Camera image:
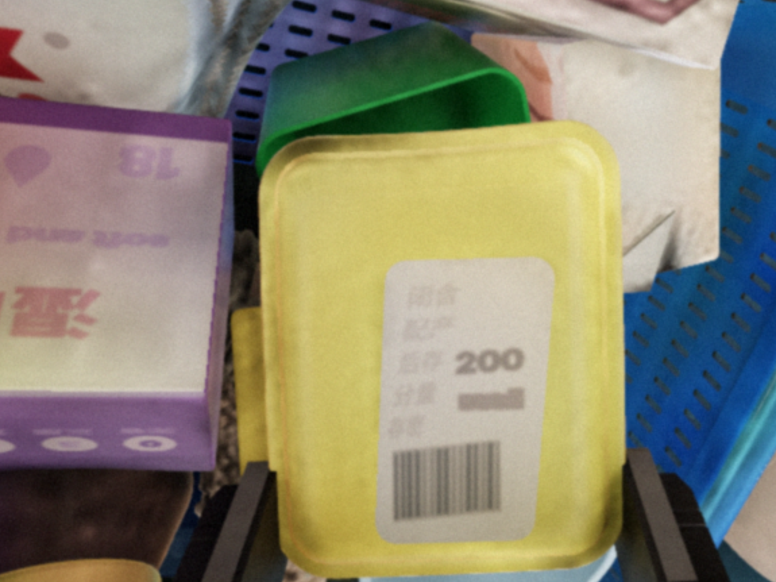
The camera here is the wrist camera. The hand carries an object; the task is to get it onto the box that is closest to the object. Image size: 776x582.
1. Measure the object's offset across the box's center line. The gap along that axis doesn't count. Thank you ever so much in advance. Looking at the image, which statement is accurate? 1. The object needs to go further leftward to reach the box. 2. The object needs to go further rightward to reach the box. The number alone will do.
2
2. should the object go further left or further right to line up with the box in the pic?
further right
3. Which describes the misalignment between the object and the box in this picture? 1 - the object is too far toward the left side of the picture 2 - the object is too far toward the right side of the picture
1
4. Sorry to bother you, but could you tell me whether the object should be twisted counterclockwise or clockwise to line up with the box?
Counterclockwise
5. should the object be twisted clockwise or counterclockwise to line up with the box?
counterclockwise
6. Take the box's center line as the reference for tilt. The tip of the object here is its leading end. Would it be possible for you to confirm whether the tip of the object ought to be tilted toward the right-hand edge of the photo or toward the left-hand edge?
It ought to be tilted toward the left-hand edge.
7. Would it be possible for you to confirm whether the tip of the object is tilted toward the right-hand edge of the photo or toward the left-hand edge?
It is tilted toward the right-hand edge.
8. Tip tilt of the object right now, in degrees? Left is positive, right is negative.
-5.3°
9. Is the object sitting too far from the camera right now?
No
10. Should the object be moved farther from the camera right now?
Yes
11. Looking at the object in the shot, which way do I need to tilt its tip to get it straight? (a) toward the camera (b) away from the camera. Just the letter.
a
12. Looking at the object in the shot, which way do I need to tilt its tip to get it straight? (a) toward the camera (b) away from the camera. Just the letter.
a
